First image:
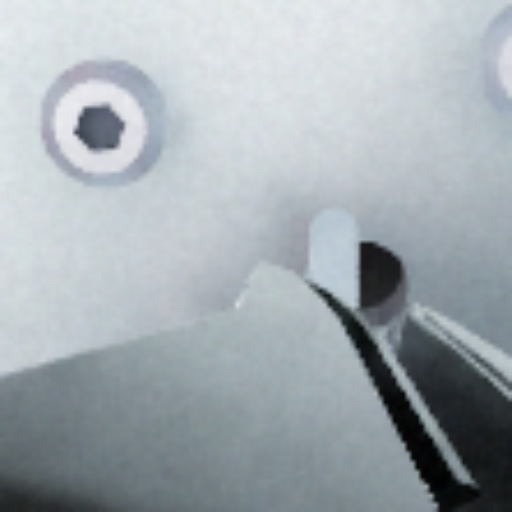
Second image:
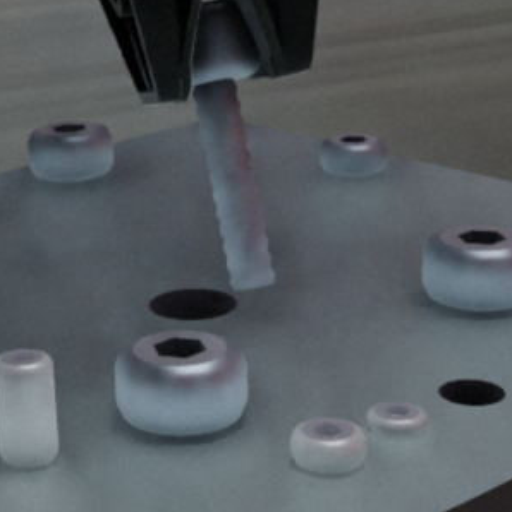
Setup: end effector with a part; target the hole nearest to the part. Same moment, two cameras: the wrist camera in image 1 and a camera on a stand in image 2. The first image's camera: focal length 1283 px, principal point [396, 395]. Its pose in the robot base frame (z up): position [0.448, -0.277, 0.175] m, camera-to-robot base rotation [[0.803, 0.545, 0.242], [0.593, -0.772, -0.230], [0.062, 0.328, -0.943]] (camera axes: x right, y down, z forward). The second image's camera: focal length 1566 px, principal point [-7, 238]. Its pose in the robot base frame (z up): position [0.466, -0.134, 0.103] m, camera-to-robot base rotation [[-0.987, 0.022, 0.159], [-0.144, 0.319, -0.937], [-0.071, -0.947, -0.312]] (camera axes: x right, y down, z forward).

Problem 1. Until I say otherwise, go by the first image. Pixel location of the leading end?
[334, 226]

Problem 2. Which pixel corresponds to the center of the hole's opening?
[363, 286]

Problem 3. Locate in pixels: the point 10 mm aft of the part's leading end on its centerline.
[332, 279]

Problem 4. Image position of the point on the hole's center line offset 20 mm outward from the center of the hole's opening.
[371, 339]

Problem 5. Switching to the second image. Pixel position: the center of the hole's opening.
[192, 304]

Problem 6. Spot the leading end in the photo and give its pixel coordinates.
[254, 287]

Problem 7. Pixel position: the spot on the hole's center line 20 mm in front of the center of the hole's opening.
[186, 134]

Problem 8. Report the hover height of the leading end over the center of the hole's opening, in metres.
0.003 m

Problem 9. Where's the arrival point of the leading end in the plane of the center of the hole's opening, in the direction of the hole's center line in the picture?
[254, 316]

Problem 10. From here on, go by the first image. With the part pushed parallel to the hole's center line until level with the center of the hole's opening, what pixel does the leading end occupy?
[333, 219]

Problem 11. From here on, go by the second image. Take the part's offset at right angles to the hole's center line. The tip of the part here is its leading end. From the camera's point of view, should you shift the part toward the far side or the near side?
The far side

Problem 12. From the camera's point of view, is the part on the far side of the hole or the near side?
The near side

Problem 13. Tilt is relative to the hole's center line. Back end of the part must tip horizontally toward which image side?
Right

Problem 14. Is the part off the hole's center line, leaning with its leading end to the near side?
yes

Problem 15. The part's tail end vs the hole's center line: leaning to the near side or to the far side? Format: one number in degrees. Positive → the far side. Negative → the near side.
17
